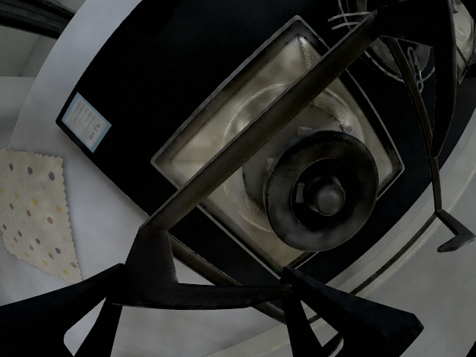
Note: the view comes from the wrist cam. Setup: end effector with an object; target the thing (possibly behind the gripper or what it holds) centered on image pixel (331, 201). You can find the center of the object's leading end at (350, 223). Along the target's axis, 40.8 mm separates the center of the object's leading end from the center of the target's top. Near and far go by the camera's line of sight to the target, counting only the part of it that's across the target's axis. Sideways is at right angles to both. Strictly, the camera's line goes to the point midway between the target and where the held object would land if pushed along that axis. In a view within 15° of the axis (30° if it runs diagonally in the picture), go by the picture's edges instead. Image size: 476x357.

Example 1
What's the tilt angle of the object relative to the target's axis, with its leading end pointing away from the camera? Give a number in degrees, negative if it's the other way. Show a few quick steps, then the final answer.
If it were straight, the object would be seen about 43° from end-on
It's seen about 51° from end-on
Its back end leans 51 - 43 = 8° farther from the camera, so its leading end points closer to the camera
Answer: -8
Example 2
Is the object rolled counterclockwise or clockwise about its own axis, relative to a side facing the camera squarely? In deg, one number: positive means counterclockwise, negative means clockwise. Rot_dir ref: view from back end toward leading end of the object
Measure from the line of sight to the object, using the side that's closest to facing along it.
-8
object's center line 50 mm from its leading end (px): (387, 266)
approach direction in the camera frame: [0.13, -0.32, 0.94]
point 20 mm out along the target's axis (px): (340, 210)
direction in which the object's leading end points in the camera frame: [0.01, -0.40, 0.92]
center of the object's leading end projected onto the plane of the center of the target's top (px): (330, 202)
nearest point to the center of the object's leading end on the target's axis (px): (352, 221)
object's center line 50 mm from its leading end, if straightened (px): (384, 261)
